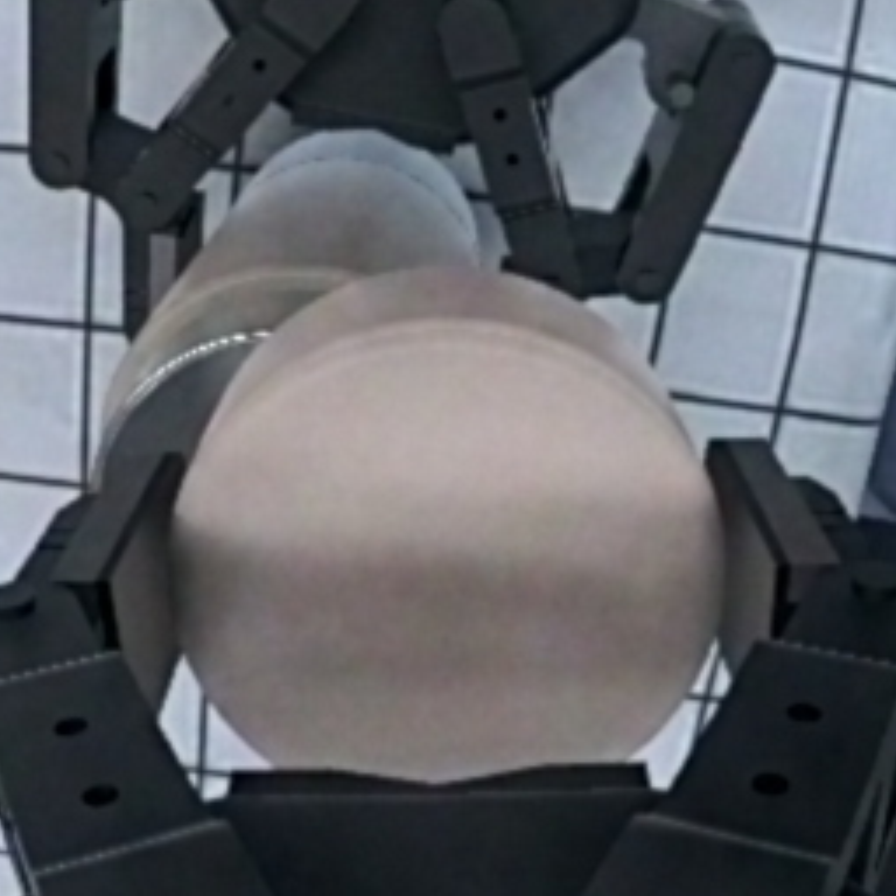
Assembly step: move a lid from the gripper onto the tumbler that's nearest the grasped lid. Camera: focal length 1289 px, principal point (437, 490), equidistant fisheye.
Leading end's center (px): (446, 506)
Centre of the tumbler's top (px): (286, 525)
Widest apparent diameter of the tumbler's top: 406 px
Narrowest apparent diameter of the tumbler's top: 364 px
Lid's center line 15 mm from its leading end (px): (446, 558)
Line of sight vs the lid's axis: 24°
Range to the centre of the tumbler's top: 17.8 cm
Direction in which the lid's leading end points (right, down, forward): [0.00, -0.40, 0.92]
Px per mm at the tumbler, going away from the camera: 6.5
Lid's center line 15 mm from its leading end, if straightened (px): (447, 559)
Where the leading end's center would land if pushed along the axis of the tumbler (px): (445, 477)

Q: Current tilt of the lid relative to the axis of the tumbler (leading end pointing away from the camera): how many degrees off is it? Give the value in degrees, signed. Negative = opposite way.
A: 0

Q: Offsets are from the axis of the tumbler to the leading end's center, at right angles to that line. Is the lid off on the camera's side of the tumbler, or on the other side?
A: the camera's side

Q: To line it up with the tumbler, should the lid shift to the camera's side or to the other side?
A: the other side

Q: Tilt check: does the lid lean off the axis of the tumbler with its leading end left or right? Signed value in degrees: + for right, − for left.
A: 0

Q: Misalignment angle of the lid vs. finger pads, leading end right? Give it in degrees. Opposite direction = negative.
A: 0
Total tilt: 1°
